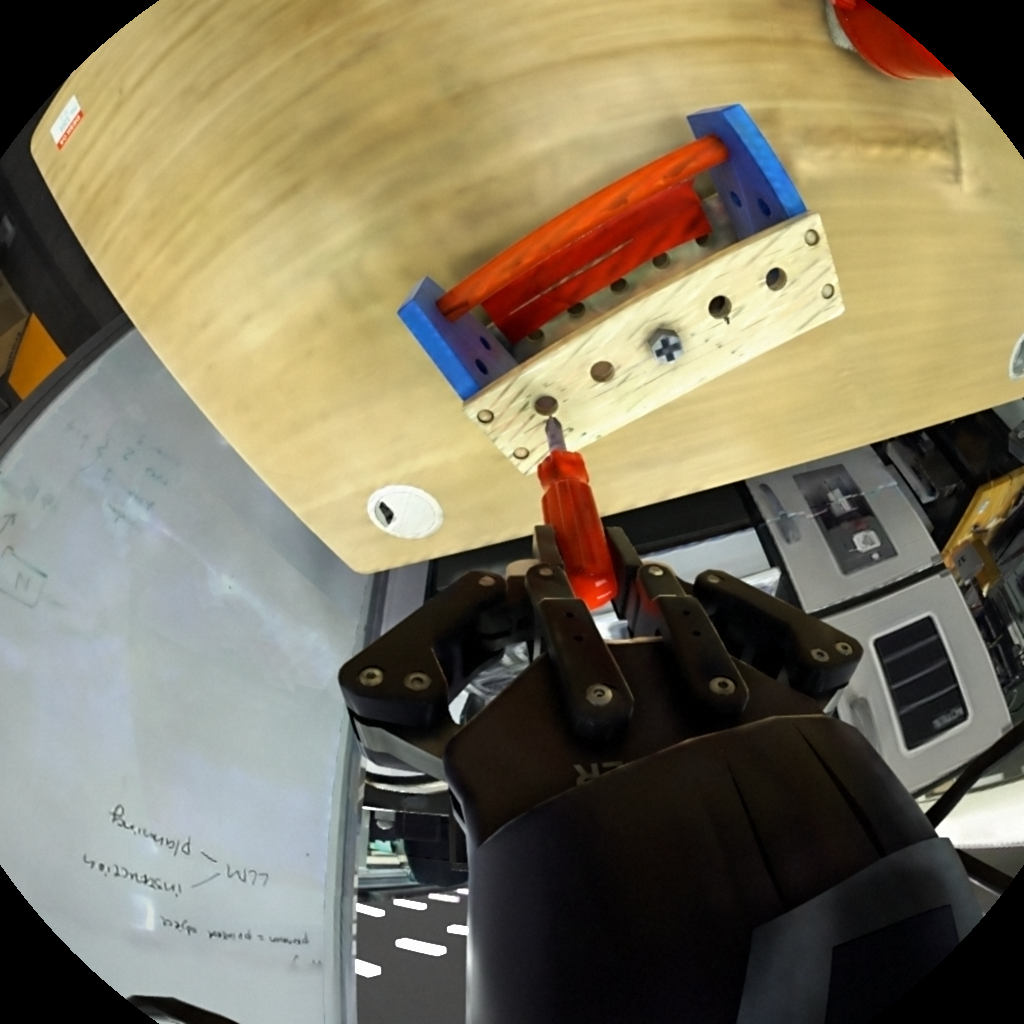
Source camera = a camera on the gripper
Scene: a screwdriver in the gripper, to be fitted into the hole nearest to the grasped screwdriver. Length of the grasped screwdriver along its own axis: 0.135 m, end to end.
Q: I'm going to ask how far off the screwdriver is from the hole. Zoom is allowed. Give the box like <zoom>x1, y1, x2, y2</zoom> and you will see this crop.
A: <zoom>500, 370, 600, 470</zoom>
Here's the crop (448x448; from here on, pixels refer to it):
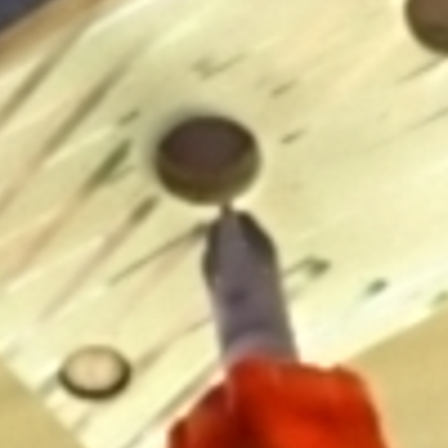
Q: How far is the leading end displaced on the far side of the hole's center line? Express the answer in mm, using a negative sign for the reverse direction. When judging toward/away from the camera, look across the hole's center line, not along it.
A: 3.2
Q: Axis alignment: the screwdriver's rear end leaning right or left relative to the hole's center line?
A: Right
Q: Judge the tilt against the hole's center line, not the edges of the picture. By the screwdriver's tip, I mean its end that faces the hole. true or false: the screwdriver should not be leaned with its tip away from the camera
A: true
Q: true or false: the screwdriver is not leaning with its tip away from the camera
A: false
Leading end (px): (230,217)
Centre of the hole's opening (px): (209,162)
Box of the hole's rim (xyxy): [155, 117, 262, 205]
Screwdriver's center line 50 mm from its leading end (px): (272,421)
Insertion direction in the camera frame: [0.00, -0.73, 0.68]
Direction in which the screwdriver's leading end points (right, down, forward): [-0.02, -0.64, 0.77]
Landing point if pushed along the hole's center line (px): (225,179)
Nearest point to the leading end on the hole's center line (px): (213,200)
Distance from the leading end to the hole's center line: 3.7 mm
